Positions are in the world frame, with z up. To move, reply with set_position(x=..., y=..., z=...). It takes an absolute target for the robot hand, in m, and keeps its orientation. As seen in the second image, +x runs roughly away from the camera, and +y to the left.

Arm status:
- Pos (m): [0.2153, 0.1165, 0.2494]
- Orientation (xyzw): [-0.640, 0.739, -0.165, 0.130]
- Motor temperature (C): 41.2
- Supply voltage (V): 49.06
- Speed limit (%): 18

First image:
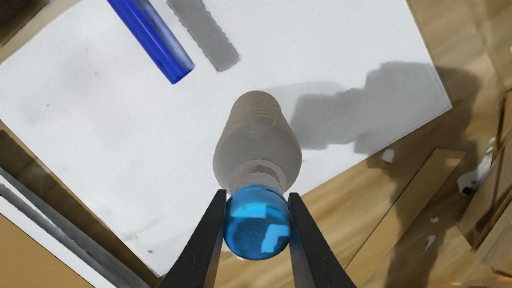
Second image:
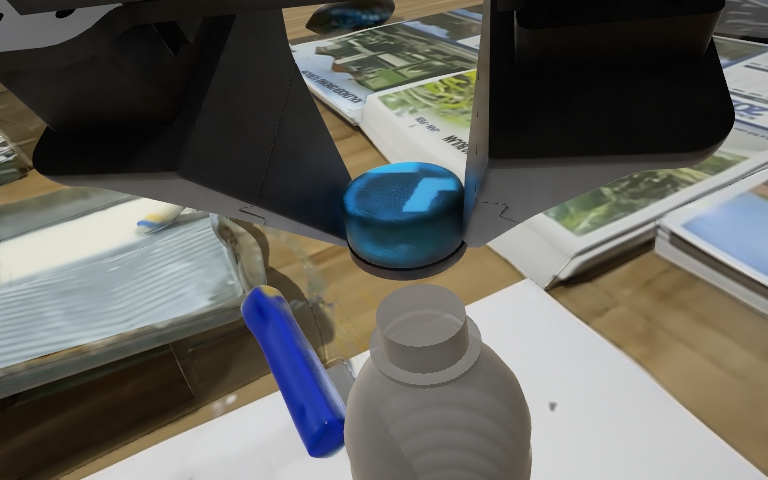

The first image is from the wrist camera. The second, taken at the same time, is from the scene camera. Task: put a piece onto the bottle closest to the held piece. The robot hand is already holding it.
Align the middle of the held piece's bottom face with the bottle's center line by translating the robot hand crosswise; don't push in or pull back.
set_position(x=0.2127, y=0.1149, z=0.2494)

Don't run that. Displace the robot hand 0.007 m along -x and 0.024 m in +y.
set_position(x=0.2083, y=0.1405, z=0.2494)
